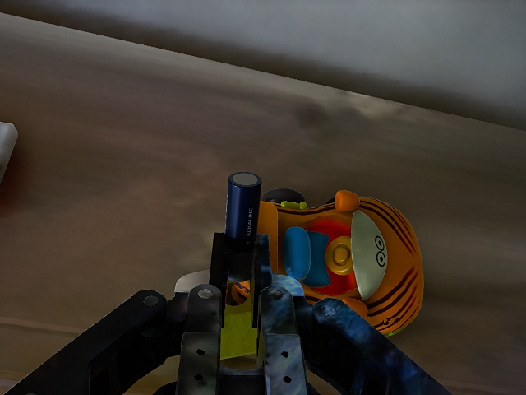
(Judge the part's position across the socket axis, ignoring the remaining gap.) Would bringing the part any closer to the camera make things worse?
Yes

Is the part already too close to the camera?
Yes

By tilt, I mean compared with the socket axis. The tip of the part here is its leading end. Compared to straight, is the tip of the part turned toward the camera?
Yes

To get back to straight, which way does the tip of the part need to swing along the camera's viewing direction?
Away from the camera

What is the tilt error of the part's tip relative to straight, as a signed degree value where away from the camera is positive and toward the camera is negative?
-8°

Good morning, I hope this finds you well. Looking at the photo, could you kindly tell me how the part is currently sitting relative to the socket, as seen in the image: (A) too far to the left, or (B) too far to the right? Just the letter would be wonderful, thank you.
B

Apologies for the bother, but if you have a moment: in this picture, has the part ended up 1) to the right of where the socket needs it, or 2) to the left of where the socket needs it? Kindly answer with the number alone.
1
